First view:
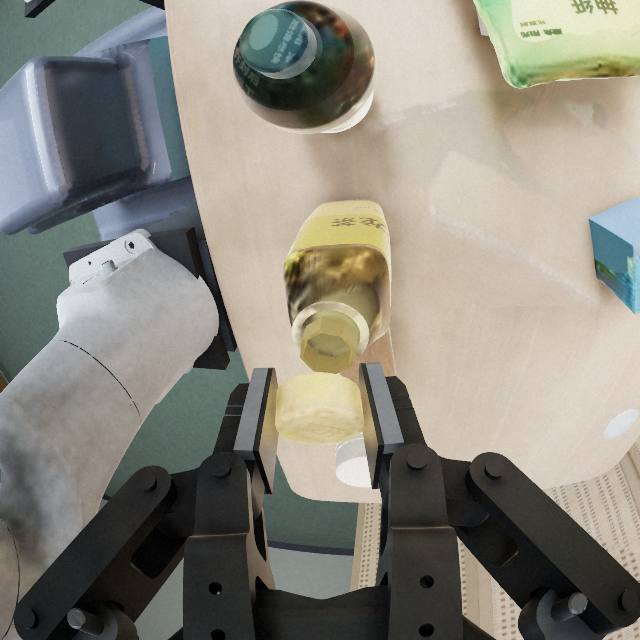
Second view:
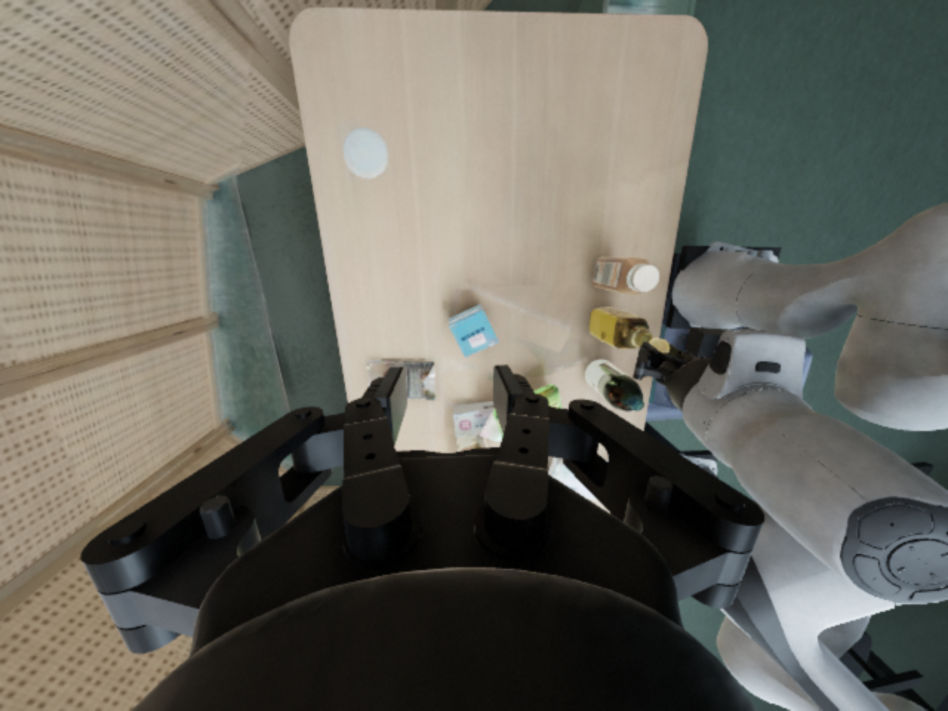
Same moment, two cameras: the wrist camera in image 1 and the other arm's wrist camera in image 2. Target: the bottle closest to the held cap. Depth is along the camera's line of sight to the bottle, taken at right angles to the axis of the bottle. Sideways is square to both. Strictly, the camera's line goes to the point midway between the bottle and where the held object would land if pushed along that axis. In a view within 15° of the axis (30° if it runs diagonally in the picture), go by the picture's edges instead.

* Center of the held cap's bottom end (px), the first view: (318, 394)
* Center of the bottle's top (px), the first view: (327, 353)
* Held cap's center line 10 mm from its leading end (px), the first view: (318, 419)
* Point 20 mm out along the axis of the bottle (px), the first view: (320, 387)
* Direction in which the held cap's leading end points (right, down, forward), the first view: [-0.01, -0.71, 0.70]
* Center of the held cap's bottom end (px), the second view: (656, 347)
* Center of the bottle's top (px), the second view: (646, 340)
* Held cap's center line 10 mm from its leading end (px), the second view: (659, 347)
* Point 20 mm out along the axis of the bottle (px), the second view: (653, 344)
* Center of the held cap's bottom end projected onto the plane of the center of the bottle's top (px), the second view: (646, 342)
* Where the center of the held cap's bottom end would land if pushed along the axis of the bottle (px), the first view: (327, 347)
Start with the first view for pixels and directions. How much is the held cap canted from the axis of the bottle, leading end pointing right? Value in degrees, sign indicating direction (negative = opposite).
-10
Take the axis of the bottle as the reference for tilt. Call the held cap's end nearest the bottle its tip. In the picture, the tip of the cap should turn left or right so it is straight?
right
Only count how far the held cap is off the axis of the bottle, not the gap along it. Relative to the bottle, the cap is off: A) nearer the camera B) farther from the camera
A
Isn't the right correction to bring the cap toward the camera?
No
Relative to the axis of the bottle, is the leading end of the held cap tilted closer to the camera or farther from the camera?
Closer
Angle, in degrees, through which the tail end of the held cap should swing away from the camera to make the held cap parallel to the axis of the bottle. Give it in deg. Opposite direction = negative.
-11
